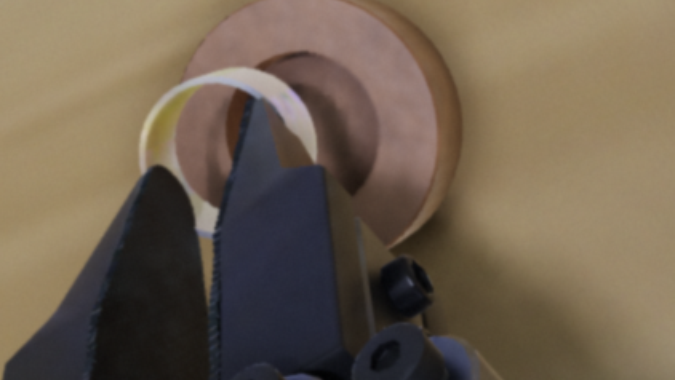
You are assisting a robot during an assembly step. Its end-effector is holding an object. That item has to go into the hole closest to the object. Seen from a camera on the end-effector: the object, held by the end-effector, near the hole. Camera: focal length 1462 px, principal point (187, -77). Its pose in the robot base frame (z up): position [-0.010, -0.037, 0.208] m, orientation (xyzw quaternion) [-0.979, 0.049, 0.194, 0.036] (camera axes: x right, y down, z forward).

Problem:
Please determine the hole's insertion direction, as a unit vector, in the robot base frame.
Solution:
[0.00, 0.00, -1.00]
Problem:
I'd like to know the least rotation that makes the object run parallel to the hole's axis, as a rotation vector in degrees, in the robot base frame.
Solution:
[-4, -3, 0]
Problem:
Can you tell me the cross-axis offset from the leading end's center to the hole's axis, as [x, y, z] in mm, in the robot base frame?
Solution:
[1.7, 0.0, 0.0]
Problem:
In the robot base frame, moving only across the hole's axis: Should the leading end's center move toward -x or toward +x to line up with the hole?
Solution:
+x
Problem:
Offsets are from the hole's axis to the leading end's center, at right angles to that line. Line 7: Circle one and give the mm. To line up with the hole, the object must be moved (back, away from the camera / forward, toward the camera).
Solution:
Forward, toward the camera, 1.7 mm
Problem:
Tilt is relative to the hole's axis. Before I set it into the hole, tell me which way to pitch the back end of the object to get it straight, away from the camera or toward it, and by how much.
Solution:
Away from the camera by 3°
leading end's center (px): (241, 144)
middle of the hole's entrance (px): (300, 131)
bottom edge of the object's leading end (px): (263, 219)
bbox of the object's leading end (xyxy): [169, 67, 316, 221]
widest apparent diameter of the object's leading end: 156 px
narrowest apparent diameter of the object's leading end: 145 px
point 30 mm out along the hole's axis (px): (222, 152)
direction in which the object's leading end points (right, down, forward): [0.32, 0.00, 0.95]
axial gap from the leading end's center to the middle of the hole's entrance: 18.8 mm
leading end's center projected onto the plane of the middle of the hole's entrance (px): (288, 132)
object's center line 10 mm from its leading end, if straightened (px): (212, 151)
